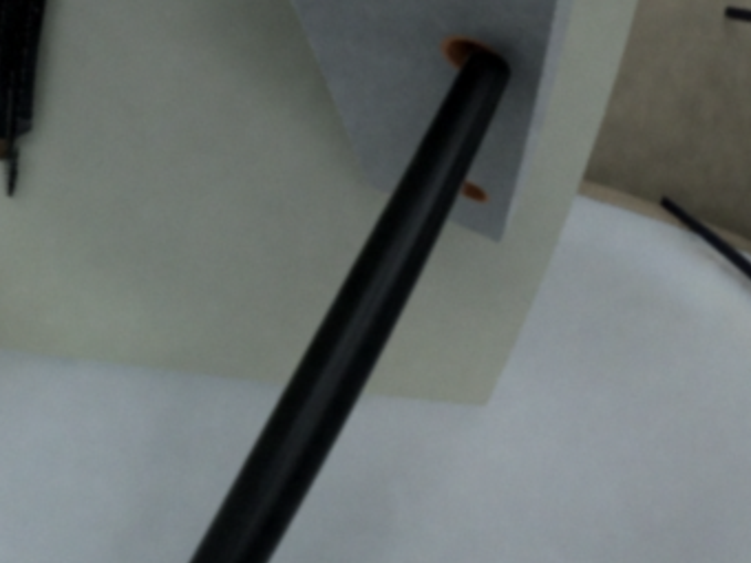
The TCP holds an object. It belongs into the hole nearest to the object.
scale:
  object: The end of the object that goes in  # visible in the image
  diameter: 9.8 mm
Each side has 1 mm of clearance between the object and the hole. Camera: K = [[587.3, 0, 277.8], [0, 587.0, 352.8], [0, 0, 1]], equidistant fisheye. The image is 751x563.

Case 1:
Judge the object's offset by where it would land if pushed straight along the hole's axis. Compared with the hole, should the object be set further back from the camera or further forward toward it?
Further back
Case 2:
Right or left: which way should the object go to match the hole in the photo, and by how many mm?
Left, 3.3 mm
